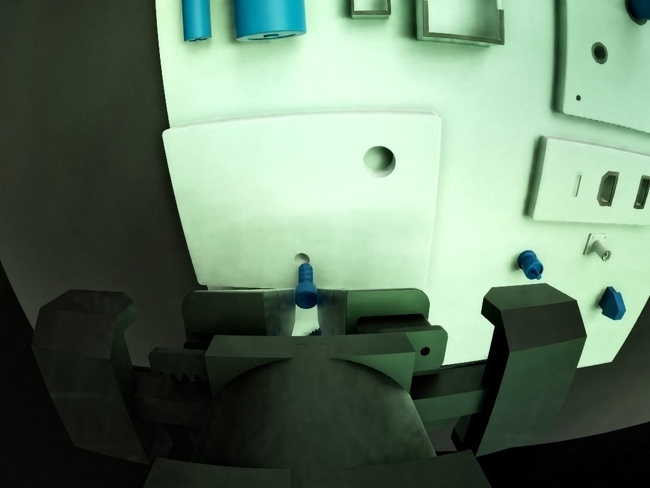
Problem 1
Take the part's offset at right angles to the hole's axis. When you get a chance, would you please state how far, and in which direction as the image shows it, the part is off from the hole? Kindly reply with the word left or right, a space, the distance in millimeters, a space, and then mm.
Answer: right 3.7 mm
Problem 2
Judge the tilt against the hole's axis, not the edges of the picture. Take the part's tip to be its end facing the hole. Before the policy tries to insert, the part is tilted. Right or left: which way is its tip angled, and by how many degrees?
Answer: Left, 10 degrees
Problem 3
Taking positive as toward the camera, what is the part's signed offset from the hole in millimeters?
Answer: -3.7 mm
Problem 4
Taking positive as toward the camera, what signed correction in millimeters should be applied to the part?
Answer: +3.7 mm
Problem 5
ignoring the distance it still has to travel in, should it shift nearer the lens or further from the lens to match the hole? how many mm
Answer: nearer the lens, 3.7 mm
